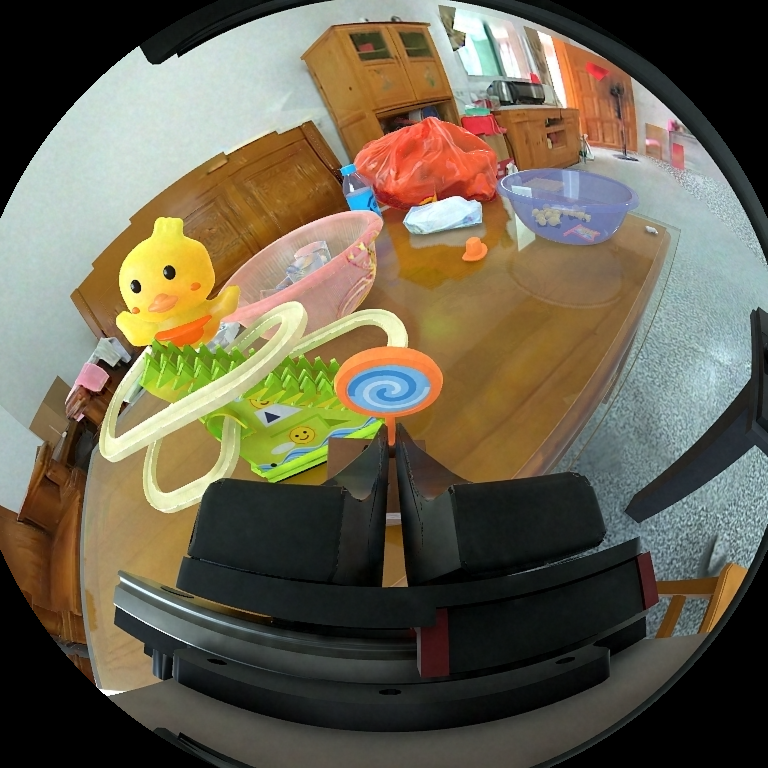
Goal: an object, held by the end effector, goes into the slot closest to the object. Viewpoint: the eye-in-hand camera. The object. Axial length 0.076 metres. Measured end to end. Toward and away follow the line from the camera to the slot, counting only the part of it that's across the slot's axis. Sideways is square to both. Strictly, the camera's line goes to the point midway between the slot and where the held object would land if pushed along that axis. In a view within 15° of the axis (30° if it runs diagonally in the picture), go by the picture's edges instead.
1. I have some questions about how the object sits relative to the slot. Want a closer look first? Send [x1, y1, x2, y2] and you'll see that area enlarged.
[320, 320, 500, 500]
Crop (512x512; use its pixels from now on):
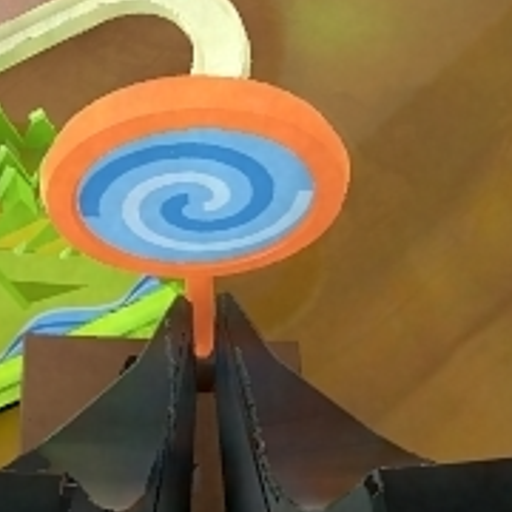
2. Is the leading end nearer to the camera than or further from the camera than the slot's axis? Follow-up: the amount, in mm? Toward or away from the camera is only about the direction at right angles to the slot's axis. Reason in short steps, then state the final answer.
Leading end at (201,348), slot at (182,374)
Gap along the axis ≈ 2.7 mm
Pushed straight in, it lands at (198,353)
Its miss has a component of 26.3 px further from the camera
Scale that way ≈ 4.73 px/mm
Offset = 26.3 / 4.73 = 5.6 mm
Answer: Further, 5.6 mm
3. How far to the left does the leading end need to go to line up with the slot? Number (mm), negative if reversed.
0.9
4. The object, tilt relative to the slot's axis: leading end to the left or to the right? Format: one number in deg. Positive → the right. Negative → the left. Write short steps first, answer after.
Leading end at (201,348)
50 mm back along its center line: (196,206)
If it were straight, that would be at (267,229)
The difference has a component of 74.2 px to the left
At about 7.07 px/mm, that's 74.2 / 7.07 = 10.5 mm
Its rear end leans asin(10.5 / 50) = 12° that way, so its leading end points to the right
Answer: 12
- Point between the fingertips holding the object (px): (202,286)
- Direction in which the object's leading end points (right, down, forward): [0.04, 0.58, 0.81]
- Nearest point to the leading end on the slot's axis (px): (184,369)
